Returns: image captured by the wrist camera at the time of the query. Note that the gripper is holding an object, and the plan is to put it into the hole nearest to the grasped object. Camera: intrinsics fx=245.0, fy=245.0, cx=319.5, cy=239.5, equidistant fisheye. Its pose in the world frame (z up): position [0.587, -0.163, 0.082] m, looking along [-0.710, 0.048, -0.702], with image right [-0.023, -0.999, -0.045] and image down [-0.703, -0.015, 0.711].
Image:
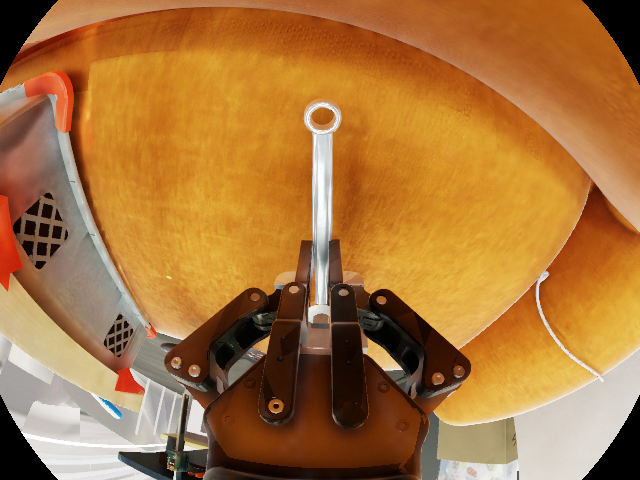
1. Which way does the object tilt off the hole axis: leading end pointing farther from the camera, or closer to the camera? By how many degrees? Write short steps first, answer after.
If it were straight, the object would be seen about 26° from end-on
It's seen about 34° from end-on
Its rear end leans 34 - 26 = 8° farther from the camera, so its leading end points closer to the camera
So: Closer, 8°
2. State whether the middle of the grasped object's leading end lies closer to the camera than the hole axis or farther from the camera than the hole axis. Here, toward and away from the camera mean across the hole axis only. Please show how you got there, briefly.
Leading end at (321, 321), hole at (325, 326)
Gap along the axis ≈ 29.2 mm
Pushed straight in, it lands at (322, 334)
Its miss has a component of 8.6 px closer to the camera
Scale that way ≈ 0.93 px/mm
Offset = 8.6 / 0.93 = 9.2 mm
So: Closer
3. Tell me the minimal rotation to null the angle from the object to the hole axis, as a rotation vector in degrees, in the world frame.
[0, -9, 1]
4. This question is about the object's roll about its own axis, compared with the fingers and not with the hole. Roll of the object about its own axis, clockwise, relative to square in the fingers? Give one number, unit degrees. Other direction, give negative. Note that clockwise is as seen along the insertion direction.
-3
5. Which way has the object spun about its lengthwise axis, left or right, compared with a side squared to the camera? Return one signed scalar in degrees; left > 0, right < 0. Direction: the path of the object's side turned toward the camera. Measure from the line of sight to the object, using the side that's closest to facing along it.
-2
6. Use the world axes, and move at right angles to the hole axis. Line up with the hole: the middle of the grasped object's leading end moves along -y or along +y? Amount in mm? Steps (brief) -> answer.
Move right ≈ 3.8 mm, along [0.00, -1.00, -0.06]
Move farther from the camera ≈ 9.3 mm, along [0.00, 0.06, -1.00]
y: 3.8 × -1.0 + 9.3 × 0.06 = -3.2 mm
So: -y, 3.2 mm
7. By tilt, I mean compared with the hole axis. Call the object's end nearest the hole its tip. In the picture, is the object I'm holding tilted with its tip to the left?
Yes
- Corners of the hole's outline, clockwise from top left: (310, 323), (341, 323), (341, 328), (310, 328)
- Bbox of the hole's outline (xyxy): [310, 323, 341, 328]
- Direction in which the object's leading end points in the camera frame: [0.00, 0.81, 0.59]
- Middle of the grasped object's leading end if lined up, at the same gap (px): (325, 312)
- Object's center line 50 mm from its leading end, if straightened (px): (320, 290)
